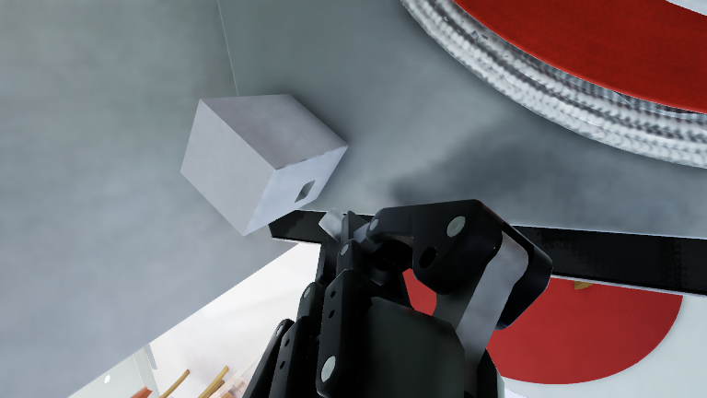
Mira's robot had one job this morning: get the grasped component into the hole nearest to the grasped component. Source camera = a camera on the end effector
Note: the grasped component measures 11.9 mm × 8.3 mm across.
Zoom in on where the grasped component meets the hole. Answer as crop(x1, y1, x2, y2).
crop(270, 170, 370, 270)
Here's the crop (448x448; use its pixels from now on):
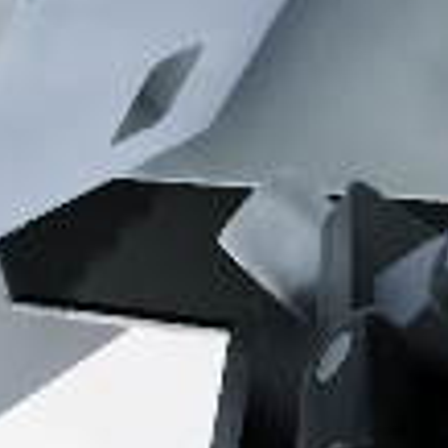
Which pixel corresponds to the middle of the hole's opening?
[158, 93]
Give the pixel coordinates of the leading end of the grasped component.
[252, 200]
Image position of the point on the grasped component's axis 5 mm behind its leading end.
[281, 227]
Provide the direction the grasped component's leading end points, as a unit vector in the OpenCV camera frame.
[-0.73, -0.67, 0.17]
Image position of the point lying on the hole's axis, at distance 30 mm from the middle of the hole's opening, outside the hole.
[326, 251]
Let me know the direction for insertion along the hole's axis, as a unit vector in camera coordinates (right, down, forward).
[-0.73, -0.66, 0.19]
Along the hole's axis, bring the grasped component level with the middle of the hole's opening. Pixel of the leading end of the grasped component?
[145, 99]
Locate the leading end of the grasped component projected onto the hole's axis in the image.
[264, 193]
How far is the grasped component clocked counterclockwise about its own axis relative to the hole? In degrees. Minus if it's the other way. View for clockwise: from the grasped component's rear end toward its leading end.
-17
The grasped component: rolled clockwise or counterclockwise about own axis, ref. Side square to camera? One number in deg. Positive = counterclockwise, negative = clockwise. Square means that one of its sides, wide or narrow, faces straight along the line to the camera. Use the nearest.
22
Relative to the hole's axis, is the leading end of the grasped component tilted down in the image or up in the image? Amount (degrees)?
0 degrees
